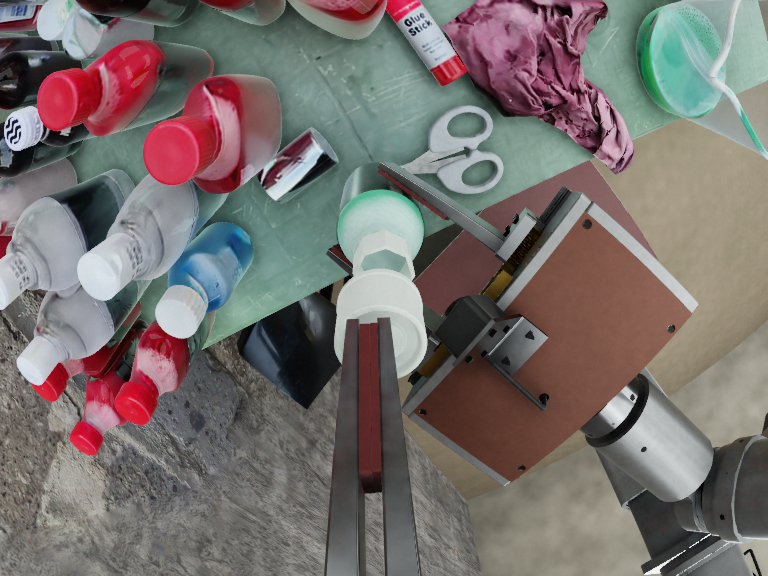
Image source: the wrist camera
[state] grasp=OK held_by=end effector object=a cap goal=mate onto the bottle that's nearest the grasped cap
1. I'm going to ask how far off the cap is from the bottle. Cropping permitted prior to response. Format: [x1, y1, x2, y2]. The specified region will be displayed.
[280, 220, 430, 370]
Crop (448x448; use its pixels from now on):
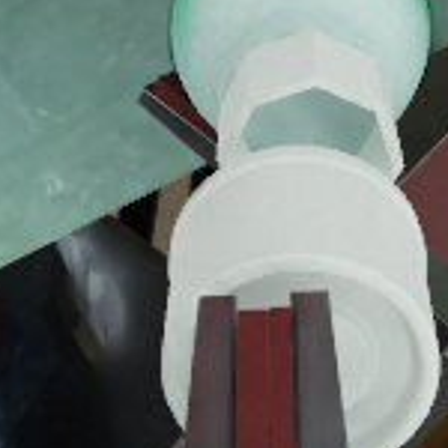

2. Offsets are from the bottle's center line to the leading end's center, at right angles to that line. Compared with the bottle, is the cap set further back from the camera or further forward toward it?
Further back

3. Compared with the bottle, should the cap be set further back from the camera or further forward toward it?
Further forward

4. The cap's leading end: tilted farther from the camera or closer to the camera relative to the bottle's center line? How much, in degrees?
farther, 4°

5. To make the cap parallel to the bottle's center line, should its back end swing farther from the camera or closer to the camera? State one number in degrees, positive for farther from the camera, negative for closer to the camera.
+4

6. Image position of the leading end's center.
(297, 256)

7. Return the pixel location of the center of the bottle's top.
(311, 162)

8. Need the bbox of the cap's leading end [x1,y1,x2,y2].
[171, 140, 423, 361]

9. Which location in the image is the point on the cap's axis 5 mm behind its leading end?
(297, 277)

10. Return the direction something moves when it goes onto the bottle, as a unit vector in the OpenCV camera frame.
[-0.04, -0.51, 0.86]

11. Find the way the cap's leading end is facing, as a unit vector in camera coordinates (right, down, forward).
[-0.02, -0.45, 0.89]

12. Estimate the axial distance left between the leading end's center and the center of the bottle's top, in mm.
20.7 mm

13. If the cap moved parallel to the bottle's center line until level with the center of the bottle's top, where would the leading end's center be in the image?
(292, 174)
